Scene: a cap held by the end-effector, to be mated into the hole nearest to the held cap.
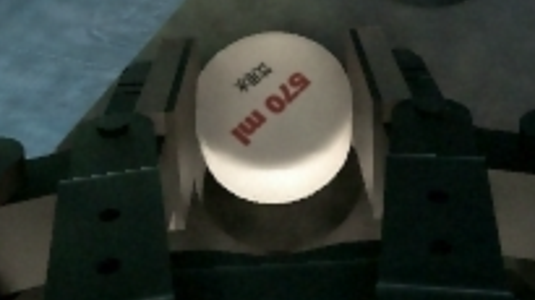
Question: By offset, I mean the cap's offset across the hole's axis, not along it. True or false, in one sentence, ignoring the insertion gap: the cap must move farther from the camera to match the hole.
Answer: False, it must not move farther from the camera.
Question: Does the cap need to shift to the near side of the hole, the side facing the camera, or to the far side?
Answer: near
